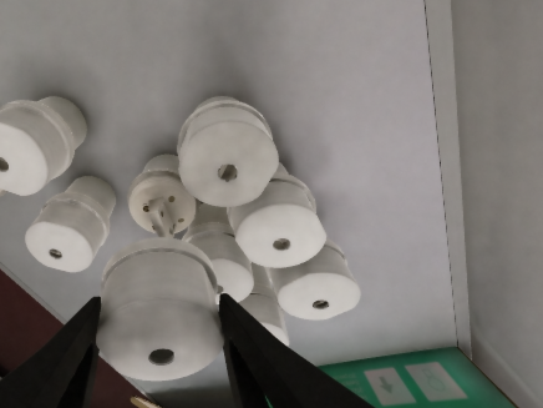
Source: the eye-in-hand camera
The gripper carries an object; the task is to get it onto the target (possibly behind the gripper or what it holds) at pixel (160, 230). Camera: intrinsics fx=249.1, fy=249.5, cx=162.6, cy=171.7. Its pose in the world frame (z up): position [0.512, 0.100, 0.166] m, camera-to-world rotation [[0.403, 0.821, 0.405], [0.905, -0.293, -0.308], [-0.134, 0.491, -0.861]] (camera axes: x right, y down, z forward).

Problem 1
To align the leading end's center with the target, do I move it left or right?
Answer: left

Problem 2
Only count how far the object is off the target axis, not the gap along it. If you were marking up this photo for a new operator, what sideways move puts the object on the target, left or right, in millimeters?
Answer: Left, 4 mm

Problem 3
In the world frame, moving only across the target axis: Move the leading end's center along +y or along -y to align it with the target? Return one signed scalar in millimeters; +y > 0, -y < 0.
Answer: -4

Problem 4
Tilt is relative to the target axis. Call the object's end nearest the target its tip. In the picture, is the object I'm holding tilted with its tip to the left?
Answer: Yes

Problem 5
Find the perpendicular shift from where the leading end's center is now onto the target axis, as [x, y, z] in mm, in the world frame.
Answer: [-1.7, -3.8, 0.0]

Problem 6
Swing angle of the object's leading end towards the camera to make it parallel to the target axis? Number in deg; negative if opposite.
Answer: +7.0

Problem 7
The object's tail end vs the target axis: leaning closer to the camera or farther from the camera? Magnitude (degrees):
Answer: closer, 7.0°

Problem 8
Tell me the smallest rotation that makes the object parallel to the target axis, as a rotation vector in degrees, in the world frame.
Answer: [12, 1, 0]

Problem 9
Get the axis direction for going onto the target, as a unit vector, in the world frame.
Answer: [0.00, 0.00, -1.00]

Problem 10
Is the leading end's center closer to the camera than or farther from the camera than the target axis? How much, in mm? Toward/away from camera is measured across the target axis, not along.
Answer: closer, 1 mm

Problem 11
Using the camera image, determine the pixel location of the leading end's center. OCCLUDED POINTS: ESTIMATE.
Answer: (159, 282)

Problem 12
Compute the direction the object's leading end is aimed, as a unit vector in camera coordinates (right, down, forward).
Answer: [-0.05, -0.41, 0.91]

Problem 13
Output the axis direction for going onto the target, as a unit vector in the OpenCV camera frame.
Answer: [0.13, -0.49, 0.86]

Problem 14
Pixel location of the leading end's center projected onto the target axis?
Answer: (149, 281)

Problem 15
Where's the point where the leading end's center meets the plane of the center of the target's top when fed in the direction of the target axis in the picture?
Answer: (167, 231)
